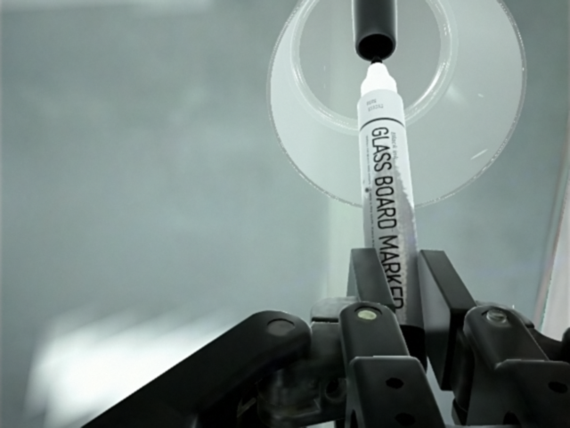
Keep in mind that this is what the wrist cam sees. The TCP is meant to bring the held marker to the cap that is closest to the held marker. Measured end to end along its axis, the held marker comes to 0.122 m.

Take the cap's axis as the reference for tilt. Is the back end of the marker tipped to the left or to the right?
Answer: right
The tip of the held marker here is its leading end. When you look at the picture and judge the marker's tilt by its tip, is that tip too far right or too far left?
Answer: The tip is too far left.
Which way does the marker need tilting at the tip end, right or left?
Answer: Right
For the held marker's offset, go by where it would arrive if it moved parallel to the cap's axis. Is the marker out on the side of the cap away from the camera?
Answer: No
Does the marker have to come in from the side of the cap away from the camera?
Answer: No
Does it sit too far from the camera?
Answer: No.
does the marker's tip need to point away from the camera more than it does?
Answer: no
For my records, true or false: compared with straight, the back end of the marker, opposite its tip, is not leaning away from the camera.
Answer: True
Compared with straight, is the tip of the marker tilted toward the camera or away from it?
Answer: The tip is tilted 2° away from the camera.
